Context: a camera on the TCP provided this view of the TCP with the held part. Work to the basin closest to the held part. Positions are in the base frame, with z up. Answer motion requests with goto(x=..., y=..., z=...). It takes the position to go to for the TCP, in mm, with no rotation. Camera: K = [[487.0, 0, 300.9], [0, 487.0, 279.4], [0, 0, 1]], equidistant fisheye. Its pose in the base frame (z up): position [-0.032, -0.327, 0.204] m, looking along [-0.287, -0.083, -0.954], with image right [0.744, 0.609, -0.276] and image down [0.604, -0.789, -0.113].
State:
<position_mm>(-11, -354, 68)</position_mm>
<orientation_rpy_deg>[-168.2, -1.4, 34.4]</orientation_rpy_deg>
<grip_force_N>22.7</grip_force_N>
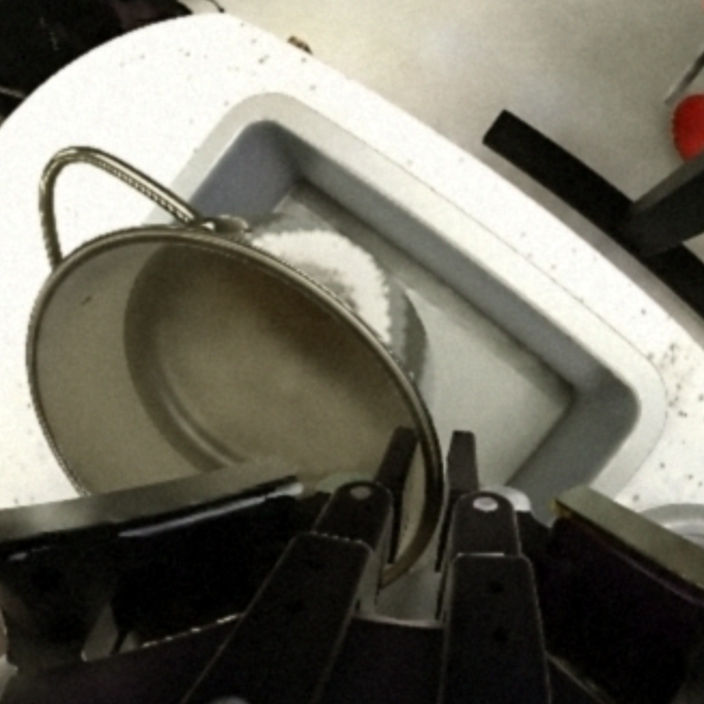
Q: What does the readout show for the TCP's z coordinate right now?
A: 68
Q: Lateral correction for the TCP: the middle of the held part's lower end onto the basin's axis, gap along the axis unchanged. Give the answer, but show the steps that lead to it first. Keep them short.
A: Now at (-11, -354, 68)
Move by (20, -1, 0)
x: -11 + 20 = 9
y: -354 - 1 = -355
z: 68 + 0 = 68
Answer: goto(x=9, y=-355, z=68)
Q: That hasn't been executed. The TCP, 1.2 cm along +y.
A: goto(x=-11, y=-342, z=68)
